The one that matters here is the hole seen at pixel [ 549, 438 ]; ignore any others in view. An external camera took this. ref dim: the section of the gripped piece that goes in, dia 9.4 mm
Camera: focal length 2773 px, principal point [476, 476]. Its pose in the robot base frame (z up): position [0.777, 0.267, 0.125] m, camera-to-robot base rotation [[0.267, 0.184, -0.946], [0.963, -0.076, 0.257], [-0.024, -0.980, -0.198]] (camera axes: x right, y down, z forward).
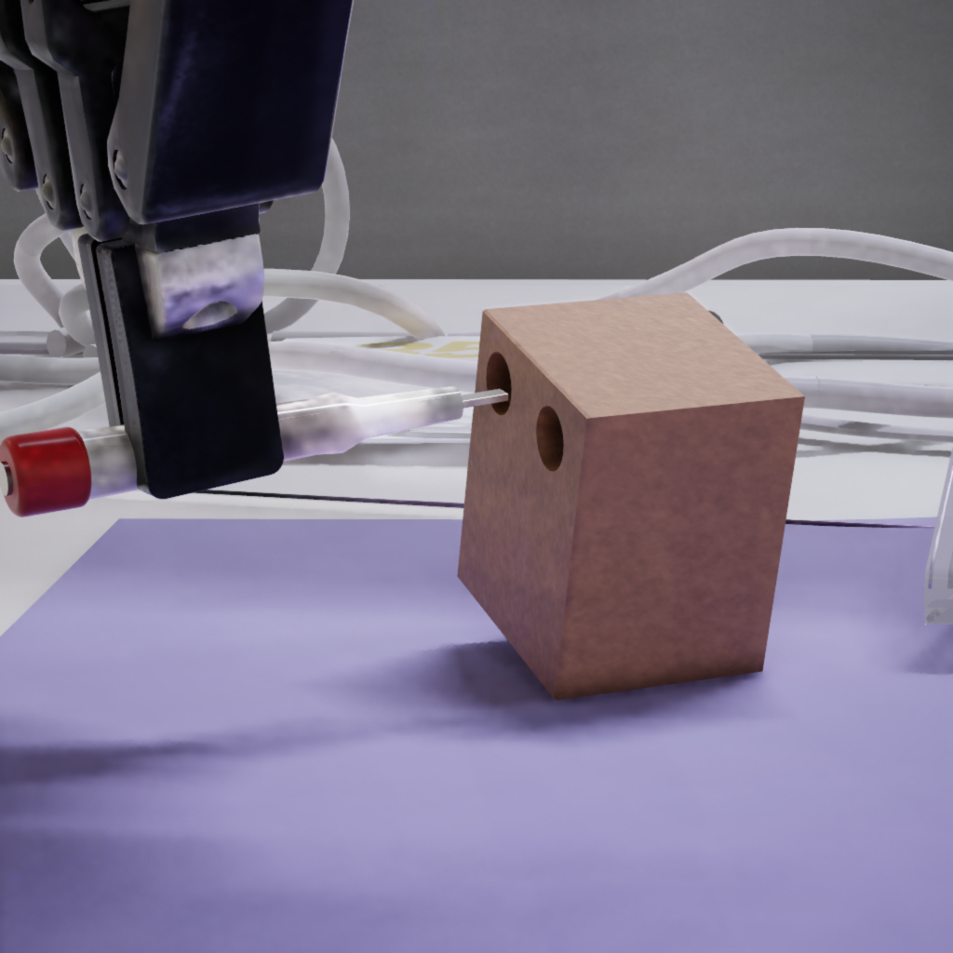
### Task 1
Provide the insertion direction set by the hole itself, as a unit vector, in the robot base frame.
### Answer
[-0.13, 0.99, 0.00]
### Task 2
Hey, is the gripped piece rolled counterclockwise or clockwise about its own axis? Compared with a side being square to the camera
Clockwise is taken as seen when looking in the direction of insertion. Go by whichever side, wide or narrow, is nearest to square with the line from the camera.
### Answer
clockwise
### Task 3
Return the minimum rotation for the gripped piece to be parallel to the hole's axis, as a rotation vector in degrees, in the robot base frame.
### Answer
[-3, 0, -3]
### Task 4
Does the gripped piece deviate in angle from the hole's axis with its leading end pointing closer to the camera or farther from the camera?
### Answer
farther
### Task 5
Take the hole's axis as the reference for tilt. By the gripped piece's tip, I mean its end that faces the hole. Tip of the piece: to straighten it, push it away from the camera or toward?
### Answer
Toward
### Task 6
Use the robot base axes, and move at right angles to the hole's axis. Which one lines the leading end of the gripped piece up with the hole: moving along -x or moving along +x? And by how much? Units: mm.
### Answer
+x, 6 mm
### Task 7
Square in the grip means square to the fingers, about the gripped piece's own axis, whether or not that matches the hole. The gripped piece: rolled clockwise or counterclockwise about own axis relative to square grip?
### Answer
clockwise
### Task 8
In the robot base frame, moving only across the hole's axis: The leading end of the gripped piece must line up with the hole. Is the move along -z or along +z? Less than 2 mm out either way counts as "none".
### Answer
-z
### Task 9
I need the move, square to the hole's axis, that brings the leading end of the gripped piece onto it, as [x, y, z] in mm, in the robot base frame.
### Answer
[6.3, 0.8, -6.4]
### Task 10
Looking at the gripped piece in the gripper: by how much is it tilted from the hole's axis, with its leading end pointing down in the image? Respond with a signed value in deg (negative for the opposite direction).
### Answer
-4
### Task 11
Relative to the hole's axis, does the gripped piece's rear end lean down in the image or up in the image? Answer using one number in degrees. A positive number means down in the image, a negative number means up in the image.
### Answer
4
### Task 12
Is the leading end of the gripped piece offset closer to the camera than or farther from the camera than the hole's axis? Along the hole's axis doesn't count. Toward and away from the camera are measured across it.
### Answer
farther
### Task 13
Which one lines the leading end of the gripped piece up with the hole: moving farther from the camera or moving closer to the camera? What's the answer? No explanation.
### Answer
closer
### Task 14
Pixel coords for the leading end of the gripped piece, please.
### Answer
[504, 394]
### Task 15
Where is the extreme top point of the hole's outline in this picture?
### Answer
[546, 405]
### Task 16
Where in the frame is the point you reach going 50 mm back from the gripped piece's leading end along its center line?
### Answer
[205, 445]
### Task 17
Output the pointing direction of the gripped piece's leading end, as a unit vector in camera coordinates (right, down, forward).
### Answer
[0.90, -0.16, 0.41]
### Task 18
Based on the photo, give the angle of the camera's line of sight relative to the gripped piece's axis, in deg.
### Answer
65°
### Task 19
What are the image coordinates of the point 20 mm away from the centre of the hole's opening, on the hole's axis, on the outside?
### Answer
[430, 450]
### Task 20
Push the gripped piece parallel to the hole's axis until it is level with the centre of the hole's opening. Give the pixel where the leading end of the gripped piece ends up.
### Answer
[532, 391]
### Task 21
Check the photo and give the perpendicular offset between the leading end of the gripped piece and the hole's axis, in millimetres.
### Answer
9 mm
